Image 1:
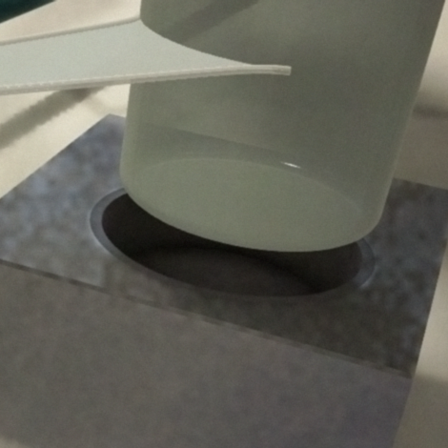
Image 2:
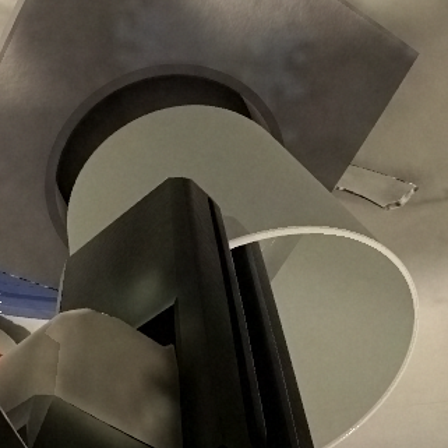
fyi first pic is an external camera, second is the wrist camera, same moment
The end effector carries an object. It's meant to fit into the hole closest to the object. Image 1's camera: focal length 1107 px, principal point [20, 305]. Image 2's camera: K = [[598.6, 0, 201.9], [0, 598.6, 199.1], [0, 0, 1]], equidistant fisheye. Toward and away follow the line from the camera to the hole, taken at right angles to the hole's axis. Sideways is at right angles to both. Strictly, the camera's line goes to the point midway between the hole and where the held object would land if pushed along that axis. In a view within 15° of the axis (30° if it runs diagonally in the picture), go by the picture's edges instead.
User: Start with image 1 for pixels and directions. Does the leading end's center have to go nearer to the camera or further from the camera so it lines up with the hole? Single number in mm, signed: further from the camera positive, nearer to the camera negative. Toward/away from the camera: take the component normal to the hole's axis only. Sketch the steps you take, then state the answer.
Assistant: Image 1: leading end at [245, 200], hole at [230, 234]
Image 2: leading end at [182, 210], hole at [169, 184]
Let g be the gap along the axis, d the offset away from image 1's camera, and s the offset to the right in image 1
s ≈ 1.4 mm
In image 1 it looks 6.3 mm out along the axis: 0.92 g + 0.4 d = 6.3
In image 2 it looks 5.7 mm out along the axis: 0.49 g - 0.65 d + 0.58 s = 5.7
Solving: g = 7.6 mm, d = -1.8 mm
Final answer: 1.8
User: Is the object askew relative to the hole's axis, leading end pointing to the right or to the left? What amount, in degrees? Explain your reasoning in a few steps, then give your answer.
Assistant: Leading end at [245, 200]
30 mm back along its center line: [281, 30]
If it were straight, that would be at [279, 30]
The difference has a component of 1.6 px to the right
At about 6.28 px/mm, that's 1.6 / 6.28 = 0.3 mm
Its tail end leans asin(0.3 / 30) = 1° that way, so its leading end points to the left
Final answer: Left, 1°
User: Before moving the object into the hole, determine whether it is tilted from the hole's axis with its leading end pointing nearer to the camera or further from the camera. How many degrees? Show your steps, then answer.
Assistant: If it were straight, the object would be seen about 68° from end-on
It's seen about 69° from end-on
Its tail end leans 69 - 68 = 1° further from the camera, so its leading end points nearer to the camera
Final answer: Nearer, 1°
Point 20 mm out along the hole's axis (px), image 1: [251, 128]
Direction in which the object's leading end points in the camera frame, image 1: [-0.10, 0.87, 0.47]
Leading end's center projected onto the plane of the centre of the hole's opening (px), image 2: [173, 193]
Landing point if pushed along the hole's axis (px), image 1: [237, 239]
